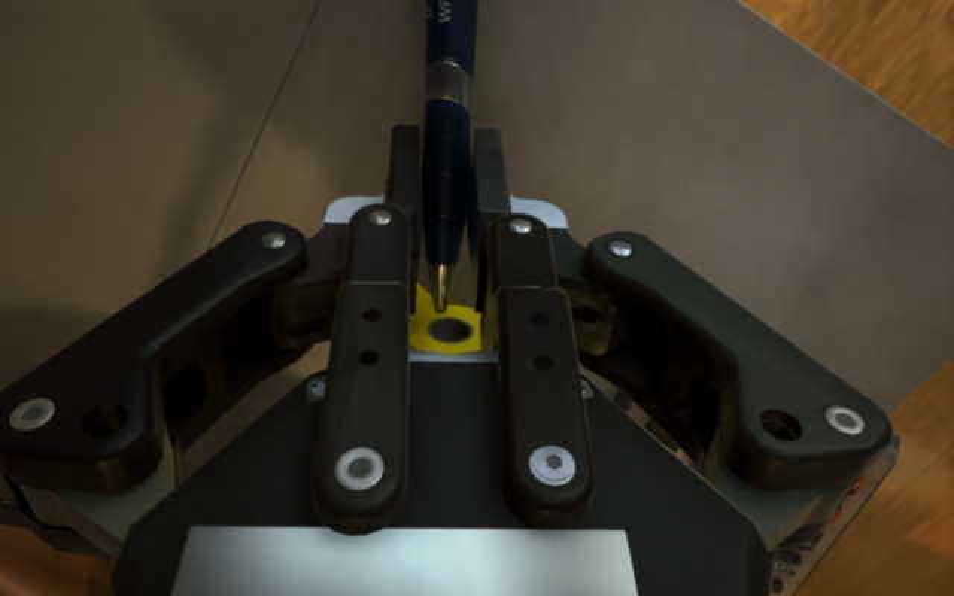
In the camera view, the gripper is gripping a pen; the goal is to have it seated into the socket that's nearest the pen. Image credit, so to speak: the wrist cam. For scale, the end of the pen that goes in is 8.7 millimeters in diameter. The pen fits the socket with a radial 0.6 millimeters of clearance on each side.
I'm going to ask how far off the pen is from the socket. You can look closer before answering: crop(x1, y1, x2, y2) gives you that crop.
crop(330, 190, 530, 390)
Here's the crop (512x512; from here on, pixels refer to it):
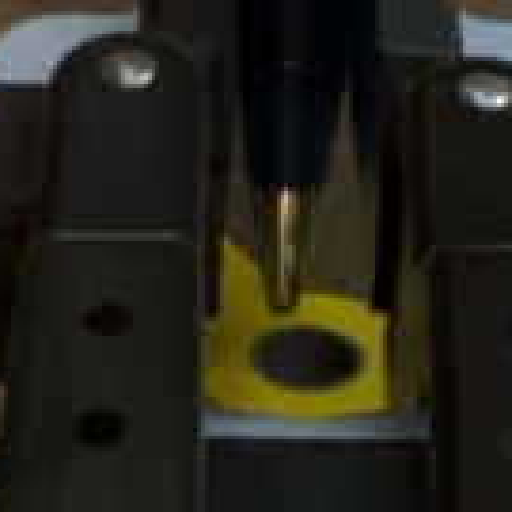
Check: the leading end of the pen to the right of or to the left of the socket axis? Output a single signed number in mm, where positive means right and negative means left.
-2.8
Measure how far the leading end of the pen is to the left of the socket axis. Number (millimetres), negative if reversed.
2.8
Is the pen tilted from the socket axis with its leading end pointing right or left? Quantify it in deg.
right, 0.5 degrees
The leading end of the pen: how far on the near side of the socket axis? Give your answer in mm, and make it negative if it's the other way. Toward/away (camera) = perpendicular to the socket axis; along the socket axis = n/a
-3.8
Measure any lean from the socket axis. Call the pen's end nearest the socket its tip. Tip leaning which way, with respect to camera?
Toward the camera.
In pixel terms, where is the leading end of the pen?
(282, 309)
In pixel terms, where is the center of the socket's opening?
(307, 357)
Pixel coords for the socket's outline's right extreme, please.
(357, 360)
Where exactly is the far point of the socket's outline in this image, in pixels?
(308, 330)
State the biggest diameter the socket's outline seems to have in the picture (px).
100 px
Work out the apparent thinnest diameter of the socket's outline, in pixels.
57 px
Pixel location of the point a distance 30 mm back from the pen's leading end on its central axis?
(293, 25)
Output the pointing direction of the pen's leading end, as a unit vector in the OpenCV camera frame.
[-0.06, 0.88, 0.47]
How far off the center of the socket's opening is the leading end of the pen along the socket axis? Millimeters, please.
3.0 mm
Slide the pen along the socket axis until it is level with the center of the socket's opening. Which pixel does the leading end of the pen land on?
(280, 334)
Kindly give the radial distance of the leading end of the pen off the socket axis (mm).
4.7 mm
